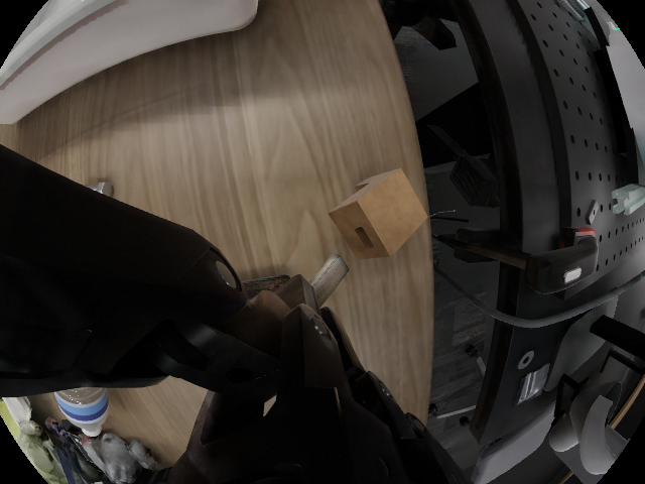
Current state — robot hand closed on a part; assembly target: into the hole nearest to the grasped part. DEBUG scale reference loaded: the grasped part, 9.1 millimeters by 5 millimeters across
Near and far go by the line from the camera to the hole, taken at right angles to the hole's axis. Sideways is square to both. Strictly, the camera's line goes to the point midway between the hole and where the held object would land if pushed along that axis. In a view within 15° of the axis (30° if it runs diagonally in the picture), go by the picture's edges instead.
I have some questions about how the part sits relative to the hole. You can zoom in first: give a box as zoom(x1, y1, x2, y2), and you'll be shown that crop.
zoom(270, 200, 390, 320)
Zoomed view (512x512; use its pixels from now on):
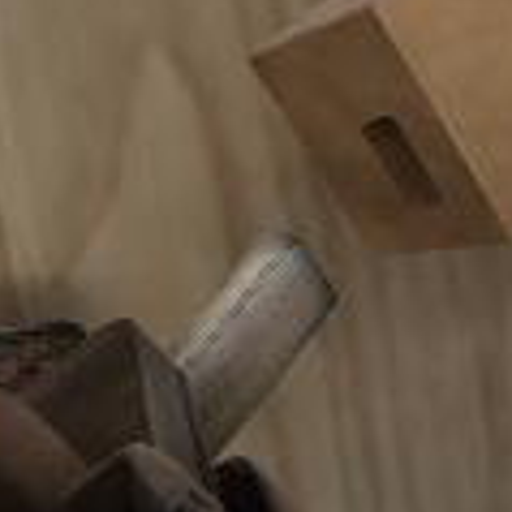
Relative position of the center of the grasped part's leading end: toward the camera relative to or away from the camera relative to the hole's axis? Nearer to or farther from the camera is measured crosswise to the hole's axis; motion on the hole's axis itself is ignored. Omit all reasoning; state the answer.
away
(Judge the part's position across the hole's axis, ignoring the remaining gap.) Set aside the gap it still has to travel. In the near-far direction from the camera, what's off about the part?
It's too far from the camera.
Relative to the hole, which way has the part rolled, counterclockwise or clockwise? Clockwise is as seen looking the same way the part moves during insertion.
clockwise
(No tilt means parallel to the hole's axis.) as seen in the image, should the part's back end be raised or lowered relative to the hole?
it should be raised.
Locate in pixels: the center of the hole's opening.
(401, 163)
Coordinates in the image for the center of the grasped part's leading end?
(302, 264)
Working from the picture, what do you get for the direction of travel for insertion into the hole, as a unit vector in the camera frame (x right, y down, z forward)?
[0.71, -0.56, 0.43]
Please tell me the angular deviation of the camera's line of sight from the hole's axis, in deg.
57 degrees
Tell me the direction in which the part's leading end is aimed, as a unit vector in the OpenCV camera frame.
[0.59, -0.67, 0.45]
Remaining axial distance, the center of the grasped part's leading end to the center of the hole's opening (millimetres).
10 mm
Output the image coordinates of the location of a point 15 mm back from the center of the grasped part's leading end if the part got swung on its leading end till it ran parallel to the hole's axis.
(190, 362)
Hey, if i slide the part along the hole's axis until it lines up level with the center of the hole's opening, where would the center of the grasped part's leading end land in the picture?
(369, 205)
